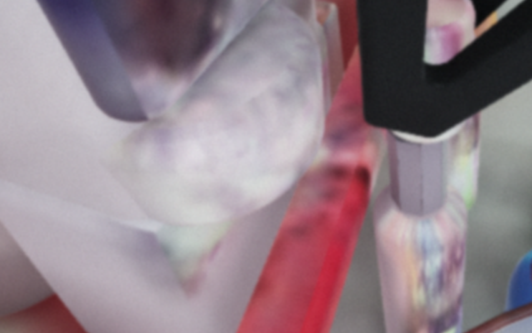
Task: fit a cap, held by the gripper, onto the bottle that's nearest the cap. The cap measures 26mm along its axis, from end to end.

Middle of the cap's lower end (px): [424, 116]
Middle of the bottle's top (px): [416, 123]
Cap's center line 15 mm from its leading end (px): [425, 56]
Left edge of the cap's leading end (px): [383, 117]
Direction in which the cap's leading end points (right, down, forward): [0.07, 0.72, 0.69]
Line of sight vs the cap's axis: 48 degrees
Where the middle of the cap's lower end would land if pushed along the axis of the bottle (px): [424, 126]

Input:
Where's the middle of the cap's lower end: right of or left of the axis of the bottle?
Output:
Right

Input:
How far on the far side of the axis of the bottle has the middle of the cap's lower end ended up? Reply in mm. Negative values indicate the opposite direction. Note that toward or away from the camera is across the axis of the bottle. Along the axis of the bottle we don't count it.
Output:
-0.8

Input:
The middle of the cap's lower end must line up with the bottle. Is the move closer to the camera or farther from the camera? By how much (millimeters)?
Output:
0.8 mm farther

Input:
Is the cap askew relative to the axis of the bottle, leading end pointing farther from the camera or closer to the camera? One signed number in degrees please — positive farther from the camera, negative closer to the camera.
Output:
0

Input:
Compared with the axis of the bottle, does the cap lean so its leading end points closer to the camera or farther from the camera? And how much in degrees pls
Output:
0 degrees

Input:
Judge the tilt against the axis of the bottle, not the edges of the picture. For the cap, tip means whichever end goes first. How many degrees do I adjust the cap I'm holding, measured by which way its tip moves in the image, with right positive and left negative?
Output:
2°

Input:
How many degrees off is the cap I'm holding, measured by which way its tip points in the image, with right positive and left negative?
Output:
-2°
